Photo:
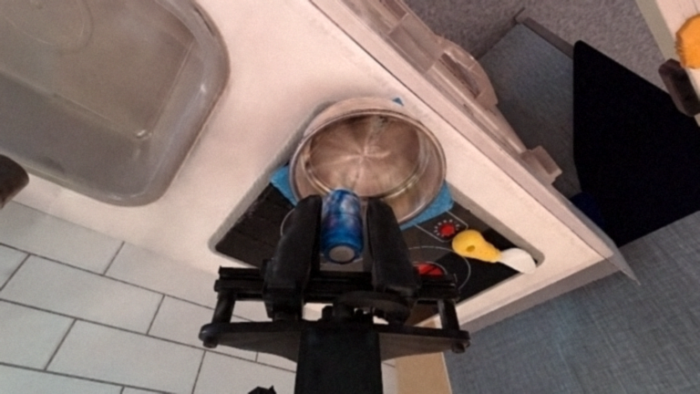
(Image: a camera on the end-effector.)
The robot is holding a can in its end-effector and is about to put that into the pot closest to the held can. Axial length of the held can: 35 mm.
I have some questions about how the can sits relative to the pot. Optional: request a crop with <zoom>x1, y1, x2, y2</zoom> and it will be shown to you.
<zoom>130, 10, 490, 370</zoom>
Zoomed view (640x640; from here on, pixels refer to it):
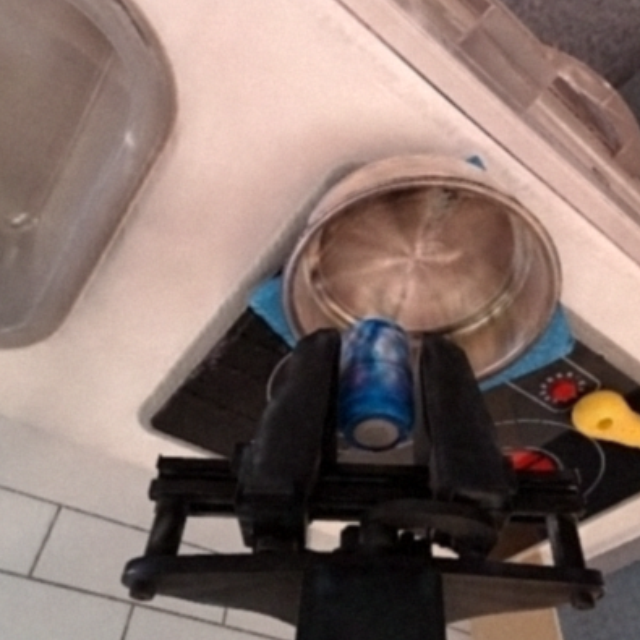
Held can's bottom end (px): [376, 342]
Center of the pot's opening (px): [420, 303]
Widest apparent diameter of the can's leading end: 70 px
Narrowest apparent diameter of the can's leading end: 49 px
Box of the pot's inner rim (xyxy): [290, 187, 552, 389]
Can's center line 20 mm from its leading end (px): [376, 392]
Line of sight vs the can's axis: 45 degrees
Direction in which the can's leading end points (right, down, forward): [-0.01, -0.69, 0.72]
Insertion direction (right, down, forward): [-0.02, -0.68, 0.73]
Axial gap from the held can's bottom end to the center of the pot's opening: 26.2 mm
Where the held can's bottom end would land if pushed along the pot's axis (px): [376, 289]
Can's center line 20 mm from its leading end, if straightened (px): [376, 391]
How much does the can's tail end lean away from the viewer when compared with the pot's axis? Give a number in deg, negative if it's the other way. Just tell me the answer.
1
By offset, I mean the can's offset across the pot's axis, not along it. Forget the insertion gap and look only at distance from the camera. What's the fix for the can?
Move it away from the camera.
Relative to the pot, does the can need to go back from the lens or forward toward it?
Back from the lens, 7.3 mm.
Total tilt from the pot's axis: 1 degree
